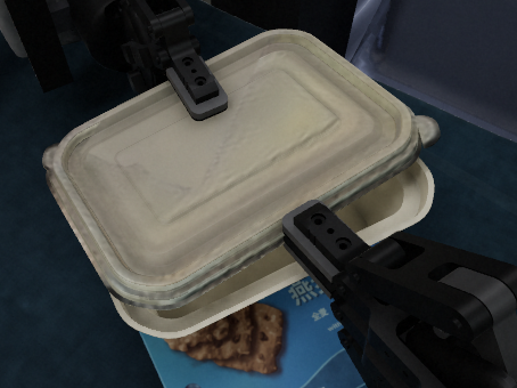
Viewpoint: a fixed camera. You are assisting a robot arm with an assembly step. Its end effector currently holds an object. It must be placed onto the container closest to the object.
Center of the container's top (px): (245, 181)
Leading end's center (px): (227, 150)
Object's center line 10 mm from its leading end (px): (226, 138)
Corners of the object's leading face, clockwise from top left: (30, 156), (291, 23), (450, 143), (134, 337)
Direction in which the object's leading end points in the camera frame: [0.14, 0.59, 0.79]
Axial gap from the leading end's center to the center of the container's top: 8.6 mm
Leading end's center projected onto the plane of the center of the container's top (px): (228, 159)
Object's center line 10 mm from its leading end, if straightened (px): (227, 139)

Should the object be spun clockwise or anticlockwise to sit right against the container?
clockwise

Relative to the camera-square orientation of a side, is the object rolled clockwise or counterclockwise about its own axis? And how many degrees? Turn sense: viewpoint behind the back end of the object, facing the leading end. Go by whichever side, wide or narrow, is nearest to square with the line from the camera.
Counterclockwise, 29.0°

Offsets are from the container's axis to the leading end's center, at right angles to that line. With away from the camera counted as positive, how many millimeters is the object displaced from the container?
14.5 mm

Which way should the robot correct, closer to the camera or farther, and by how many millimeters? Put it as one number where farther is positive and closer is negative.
-14.5 mm

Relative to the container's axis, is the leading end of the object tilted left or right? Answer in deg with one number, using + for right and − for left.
3.3

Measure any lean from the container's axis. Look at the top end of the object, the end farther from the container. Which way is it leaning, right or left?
Left

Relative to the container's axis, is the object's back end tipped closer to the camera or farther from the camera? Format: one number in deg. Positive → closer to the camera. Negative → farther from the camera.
-4.6

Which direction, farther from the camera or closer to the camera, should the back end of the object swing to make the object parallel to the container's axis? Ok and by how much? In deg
Closer, 4.6°

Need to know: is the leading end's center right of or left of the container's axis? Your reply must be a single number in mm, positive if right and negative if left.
-9.3

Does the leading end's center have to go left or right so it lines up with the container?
Right
